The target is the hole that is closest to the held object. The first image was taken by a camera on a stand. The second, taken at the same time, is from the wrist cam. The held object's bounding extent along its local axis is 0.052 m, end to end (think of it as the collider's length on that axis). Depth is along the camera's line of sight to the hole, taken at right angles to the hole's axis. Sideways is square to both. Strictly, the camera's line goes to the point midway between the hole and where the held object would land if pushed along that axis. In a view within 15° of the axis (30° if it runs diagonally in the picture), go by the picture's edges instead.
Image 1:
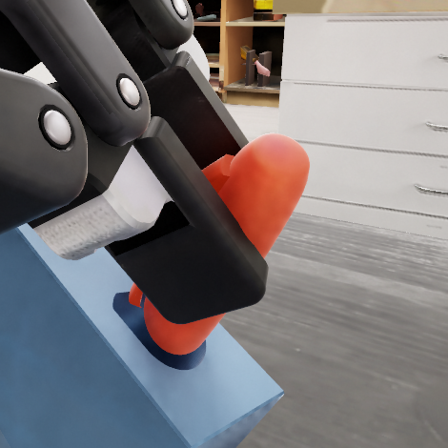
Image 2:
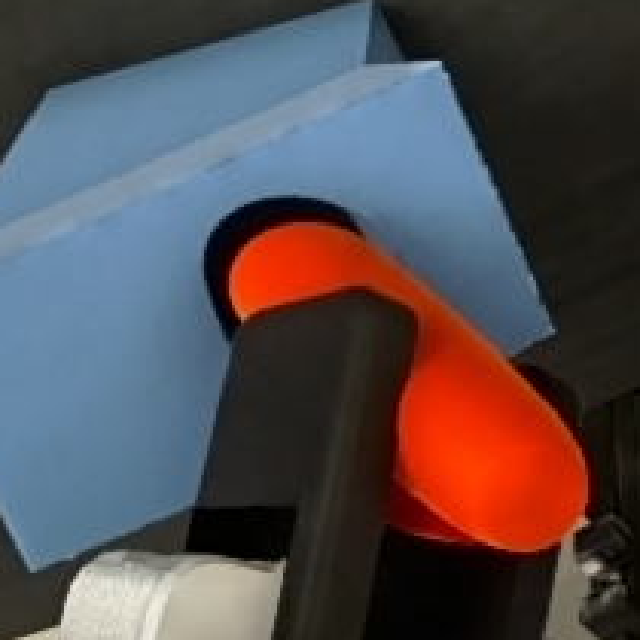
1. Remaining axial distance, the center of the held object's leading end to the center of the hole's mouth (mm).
4 mm

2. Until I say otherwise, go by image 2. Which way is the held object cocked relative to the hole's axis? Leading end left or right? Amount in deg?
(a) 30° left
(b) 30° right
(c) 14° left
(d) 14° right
c

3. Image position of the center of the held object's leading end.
(309, 293)

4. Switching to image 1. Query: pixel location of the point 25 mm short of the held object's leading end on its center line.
(216, 247)

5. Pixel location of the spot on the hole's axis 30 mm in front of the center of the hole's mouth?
(232, 227)

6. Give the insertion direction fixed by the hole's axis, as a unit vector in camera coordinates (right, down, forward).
[-0.45, 0.78, 0.45]

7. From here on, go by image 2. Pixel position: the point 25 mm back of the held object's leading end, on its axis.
(402, 382)

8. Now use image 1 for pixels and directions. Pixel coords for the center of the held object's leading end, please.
(173, 311)

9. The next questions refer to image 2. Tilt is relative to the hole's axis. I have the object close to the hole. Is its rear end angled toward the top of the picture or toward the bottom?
Bottom

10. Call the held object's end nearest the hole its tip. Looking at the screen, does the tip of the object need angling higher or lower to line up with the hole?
Lower

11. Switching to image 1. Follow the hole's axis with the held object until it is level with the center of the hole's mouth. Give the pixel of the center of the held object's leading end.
(165, 323)

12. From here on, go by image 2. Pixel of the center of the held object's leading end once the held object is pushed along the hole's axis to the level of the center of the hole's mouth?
(304, 288)

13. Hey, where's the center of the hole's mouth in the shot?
(307, 289)

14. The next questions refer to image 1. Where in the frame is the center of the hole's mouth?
(165, 324)

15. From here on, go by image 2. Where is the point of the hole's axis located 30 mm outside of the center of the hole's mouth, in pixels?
(356, 338)
